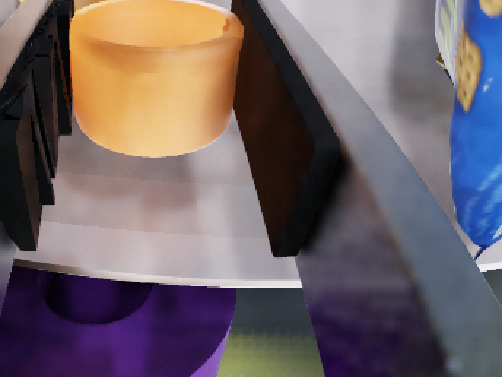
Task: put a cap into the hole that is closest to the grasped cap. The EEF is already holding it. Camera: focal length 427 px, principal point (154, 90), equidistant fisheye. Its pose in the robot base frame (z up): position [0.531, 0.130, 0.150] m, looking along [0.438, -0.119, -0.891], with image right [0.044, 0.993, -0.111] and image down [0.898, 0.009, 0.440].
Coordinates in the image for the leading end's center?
(153, 114)

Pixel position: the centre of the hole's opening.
(95, 277)

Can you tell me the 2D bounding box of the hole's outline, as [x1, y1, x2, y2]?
[38, 236, 152, 324]

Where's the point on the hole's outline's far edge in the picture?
(95, 236)

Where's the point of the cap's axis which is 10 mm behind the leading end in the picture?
(153, 67)

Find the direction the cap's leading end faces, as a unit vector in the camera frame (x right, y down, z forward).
[-0.01, 0.89, 0.46]

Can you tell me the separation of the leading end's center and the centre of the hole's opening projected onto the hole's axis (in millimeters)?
54

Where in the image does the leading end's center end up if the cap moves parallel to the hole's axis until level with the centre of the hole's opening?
(152, 288)

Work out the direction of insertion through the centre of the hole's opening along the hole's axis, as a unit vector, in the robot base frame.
[1.00, -0.05, 0.00]

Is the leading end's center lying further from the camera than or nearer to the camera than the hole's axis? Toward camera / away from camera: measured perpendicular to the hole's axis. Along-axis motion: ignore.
nearer

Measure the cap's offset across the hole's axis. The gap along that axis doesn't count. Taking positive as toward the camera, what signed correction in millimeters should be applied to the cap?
-5 mm

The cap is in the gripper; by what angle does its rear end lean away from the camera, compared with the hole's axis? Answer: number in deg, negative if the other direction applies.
-1

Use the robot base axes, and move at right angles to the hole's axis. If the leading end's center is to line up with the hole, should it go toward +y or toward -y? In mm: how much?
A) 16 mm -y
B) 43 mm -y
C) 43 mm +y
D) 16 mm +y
A

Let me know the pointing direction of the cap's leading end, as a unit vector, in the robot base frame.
[1.00, -0.06, -0.02]

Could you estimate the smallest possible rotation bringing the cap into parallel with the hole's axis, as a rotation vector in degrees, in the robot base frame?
[0, -1, 0]
